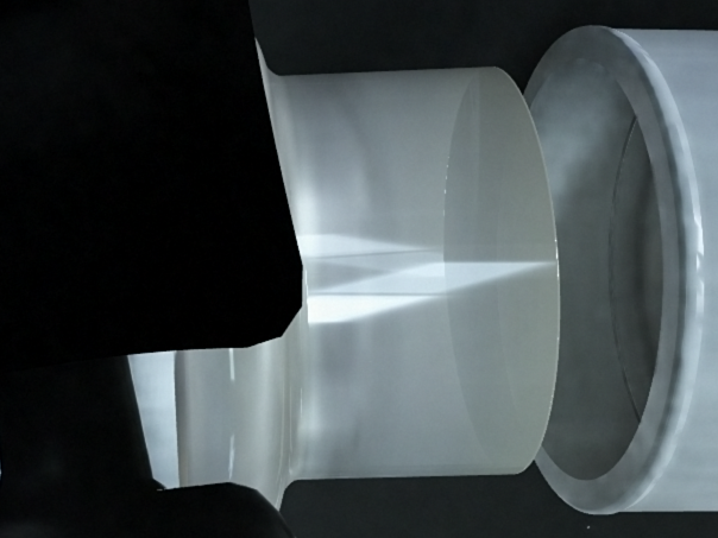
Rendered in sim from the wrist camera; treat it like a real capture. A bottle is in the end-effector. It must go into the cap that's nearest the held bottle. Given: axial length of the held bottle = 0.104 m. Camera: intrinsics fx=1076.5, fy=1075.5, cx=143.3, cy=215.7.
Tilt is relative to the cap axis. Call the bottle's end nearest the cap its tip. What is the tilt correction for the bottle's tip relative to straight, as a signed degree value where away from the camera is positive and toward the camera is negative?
+2°
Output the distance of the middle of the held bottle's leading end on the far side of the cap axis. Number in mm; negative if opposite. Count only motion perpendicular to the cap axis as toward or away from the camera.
2.9
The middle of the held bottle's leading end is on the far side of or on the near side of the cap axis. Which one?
far side
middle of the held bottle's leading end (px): [492, 268]
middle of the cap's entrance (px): [568, 267]
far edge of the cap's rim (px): [503, 267]
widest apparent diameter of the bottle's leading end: 407 px
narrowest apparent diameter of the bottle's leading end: 114 px
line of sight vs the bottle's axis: 75°
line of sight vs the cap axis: 70°
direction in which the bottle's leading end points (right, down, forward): [1.00, -0.04, -0.05]
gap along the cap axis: 5.5 mm
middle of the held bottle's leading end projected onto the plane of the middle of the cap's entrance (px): [556, 268]
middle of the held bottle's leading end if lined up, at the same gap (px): [503, 266]
